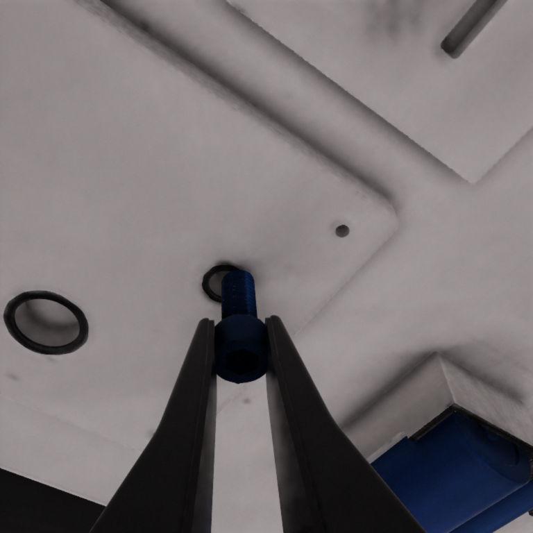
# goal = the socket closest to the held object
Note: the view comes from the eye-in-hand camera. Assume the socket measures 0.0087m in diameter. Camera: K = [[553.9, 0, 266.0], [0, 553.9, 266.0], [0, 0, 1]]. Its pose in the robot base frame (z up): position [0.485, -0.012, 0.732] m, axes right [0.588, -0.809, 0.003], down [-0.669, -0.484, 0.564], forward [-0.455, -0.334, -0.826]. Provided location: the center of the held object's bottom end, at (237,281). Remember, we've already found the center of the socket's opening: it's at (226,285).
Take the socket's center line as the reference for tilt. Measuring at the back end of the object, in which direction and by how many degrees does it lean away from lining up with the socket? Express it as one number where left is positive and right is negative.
-4°
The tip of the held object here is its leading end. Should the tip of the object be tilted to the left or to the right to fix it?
The tip should be tilted to the right.
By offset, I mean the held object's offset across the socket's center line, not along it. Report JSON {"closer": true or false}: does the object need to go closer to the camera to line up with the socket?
{"closer": false}
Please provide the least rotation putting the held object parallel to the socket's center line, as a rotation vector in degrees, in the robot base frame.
[-3, -2, 0]
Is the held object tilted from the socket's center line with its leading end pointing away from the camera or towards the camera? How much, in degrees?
0°
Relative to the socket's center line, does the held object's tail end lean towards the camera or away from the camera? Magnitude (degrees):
0°
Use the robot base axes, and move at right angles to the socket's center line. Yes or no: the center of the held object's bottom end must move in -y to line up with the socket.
no
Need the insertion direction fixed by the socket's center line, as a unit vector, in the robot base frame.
[0.00, 0.00, -1.00]
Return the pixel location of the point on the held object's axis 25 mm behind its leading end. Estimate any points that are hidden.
(241,351)
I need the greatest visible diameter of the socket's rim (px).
35 px
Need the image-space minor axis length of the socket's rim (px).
28 px
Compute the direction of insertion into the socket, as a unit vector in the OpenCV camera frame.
[0.00, -0.56, 0.83]
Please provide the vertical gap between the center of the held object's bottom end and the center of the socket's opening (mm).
1.8 mm
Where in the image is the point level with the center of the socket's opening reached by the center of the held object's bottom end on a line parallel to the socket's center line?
(238,277)
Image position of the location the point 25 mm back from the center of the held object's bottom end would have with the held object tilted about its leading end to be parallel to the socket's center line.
(233,351)
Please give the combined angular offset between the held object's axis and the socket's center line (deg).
4°
